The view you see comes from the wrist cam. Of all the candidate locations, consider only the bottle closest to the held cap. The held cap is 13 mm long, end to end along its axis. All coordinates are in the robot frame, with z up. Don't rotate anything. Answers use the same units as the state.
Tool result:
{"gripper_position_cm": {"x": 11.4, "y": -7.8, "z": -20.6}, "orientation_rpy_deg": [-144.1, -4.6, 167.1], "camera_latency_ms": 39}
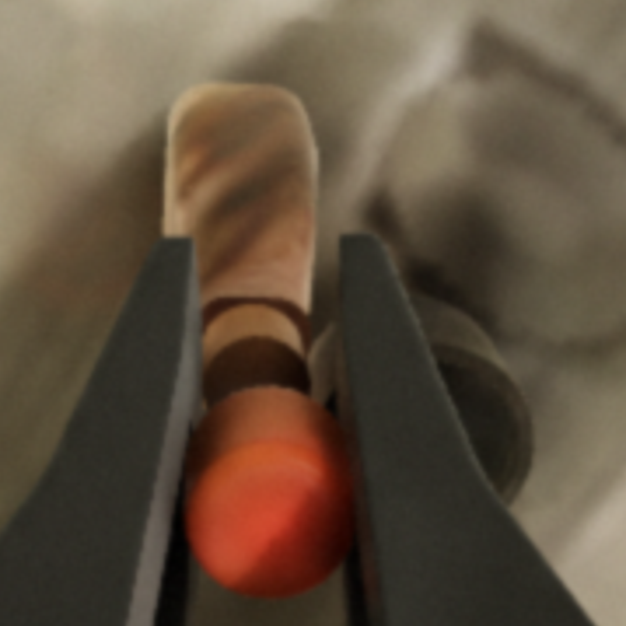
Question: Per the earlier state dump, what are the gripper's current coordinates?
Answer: {"x": 11.4, "y": -7.8, "z": -20.6}
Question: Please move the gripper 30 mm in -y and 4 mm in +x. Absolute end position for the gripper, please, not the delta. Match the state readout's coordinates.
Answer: {"x": 11.8, "y": -10.8, "z": -20.6}
